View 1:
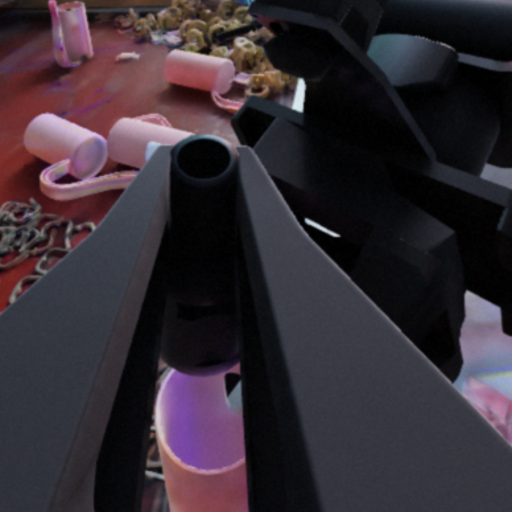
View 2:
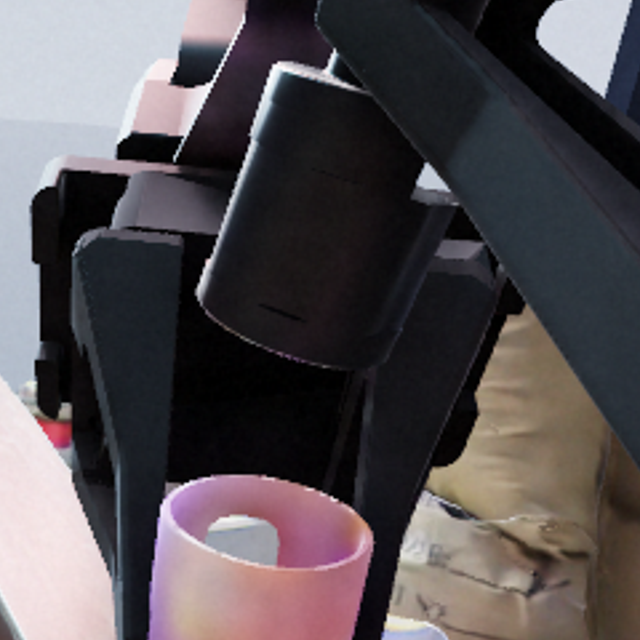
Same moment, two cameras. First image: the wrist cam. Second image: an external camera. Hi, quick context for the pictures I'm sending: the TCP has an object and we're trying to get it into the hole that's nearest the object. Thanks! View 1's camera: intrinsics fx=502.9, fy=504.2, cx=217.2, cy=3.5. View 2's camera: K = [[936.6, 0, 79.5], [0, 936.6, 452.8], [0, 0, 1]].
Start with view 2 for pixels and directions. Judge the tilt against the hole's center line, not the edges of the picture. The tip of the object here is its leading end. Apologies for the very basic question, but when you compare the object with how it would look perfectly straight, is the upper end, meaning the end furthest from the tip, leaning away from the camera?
No
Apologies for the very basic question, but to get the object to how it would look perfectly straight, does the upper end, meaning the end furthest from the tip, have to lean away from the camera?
Yes
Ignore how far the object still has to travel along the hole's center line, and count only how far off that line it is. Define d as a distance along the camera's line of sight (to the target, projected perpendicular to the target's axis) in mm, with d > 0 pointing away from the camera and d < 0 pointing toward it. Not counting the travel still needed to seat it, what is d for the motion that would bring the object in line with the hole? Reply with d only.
-1.1
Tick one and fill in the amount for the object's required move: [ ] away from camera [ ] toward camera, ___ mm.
Toward camera, 1.1 mm
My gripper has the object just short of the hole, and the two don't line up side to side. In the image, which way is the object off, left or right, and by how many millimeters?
Left, 1.3 mm
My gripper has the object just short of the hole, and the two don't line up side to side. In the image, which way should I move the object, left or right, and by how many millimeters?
Right, 1.3 mm
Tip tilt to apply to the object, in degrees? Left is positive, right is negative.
-11.5°
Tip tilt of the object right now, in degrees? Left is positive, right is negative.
+11.5°
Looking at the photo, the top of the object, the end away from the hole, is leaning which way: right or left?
right
